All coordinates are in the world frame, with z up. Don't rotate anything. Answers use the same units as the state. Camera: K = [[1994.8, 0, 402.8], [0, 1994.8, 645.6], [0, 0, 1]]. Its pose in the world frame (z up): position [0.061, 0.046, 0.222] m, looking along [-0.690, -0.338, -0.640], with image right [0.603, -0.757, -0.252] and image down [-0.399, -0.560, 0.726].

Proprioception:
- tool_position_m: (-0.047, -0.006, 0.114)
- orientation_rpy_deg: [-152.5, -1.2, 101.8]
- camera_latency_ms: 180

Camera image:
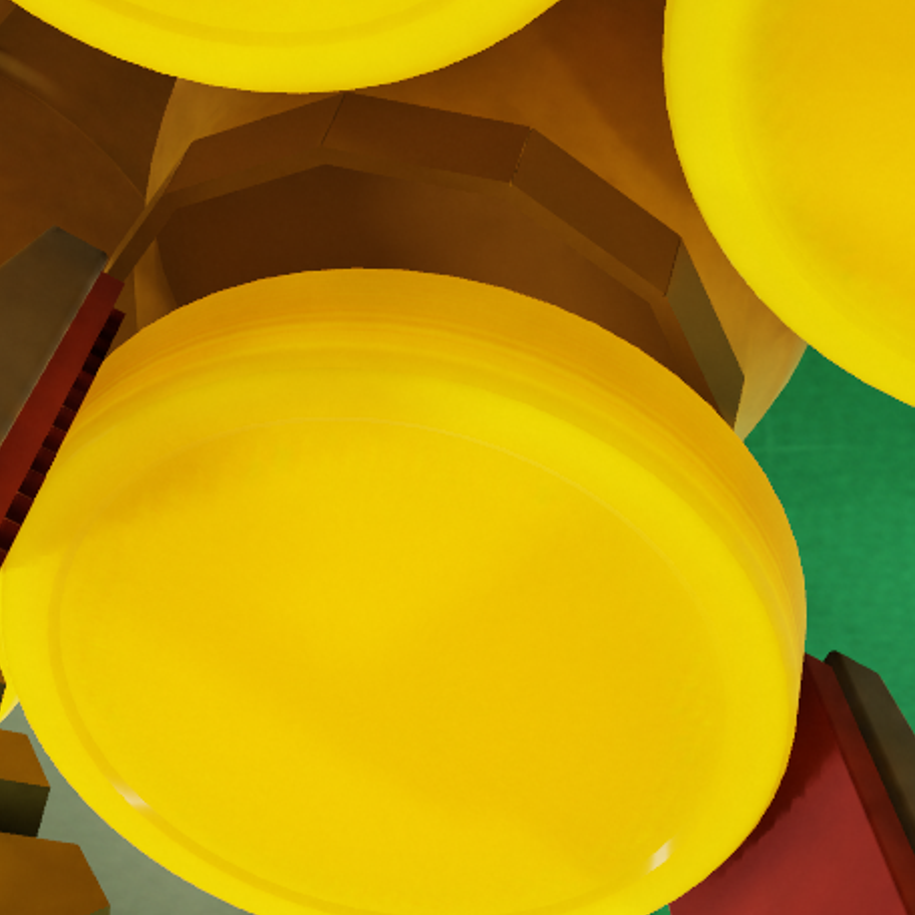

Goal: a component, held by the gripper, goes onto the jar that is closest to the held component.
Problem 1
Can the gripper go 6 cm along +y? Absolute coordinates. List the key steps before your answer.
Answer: Now at (-0.047, -0.006, 0.114)
Move by (0.000, 0.060, 0.000)
x: -0.047 + 0.000 = -0.047
y: -0.006 + 0.060 = 0.054
z: 0.114 + 0.000 = 0.114
Answer: (-0.047, 0.054, 0.114)

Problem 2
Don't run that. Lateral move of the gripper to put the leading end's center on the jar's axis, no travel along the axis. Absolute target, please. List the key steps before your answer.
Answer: Now at (-0.047, -0.006, 0.114)
Move by (0.000, 0.006, 0.000)
x: -0.047 + 0.000 = -0.047
y: -0.006 + 0.006 = 0.000
z: 0.114 + 0.000 = 0.114
Answer: (-0.047, 0.000, 0.114)
